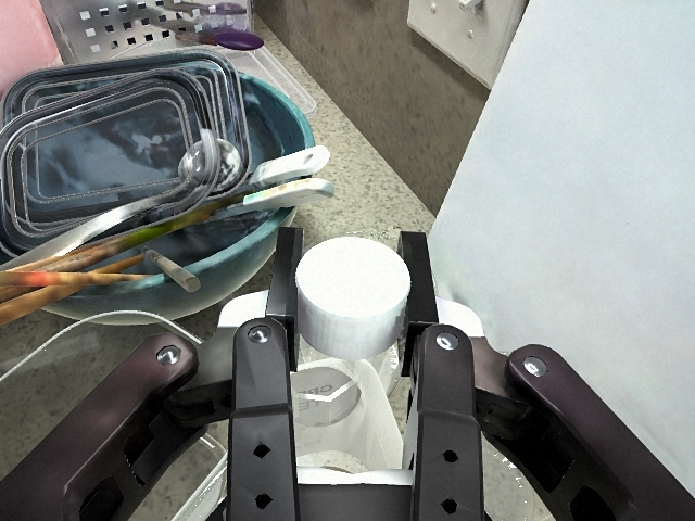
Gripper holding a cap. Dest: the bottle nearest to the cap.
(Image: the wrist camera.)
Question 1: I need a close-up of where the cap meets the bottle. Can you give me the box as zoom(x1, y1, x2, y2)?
zoom(240, 210, 500, 470)
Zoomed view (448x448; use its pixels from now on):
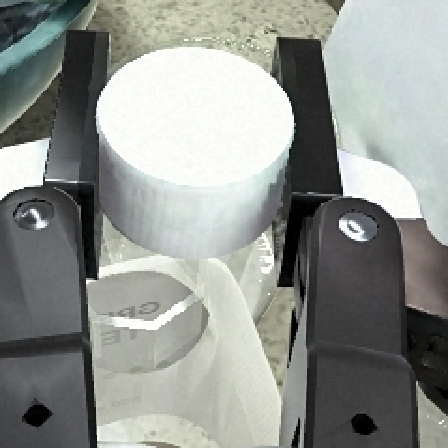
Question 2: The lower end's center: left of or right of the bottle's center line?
right
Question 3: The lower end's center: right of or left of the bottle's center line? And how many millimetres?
right, 8.2 mm
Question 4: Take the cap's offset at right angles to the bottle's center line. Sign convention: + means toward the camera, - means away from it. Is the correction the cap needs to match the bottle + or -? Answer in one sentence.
The correction is +.
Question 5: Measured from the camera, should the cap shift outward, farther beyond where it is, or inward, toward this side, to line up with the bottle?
Inward
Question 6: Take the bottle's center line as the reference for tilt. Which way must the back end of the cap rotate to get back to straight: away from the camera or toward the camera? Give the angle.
Toward the camera, 5°
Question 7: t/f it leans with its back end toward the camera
false
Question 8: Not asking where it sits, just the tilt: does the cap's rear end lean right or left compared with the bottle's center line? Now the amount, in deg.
right, 1°
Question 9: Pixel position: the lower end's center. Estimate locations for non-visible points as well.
(189,182)
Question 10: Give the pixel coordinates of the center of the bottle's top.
(134,260)
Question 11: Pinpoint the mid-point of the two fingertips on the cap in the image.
(191,78)
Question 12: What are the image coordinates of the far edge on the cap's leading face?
(190,116)
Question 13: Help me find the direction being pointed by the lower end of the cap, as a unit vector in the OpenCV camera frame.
[-0.06, 0.72, 0.69]
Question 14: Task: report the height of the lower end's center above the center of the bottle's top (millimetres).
6.9 mm
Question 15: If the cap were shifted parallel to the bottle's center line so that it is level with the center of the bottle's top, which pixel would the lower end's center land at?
(187,206)
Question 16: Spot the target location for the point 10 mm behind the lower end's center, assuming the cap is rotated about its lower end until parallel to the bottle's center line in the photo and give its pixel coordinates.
(192,145)
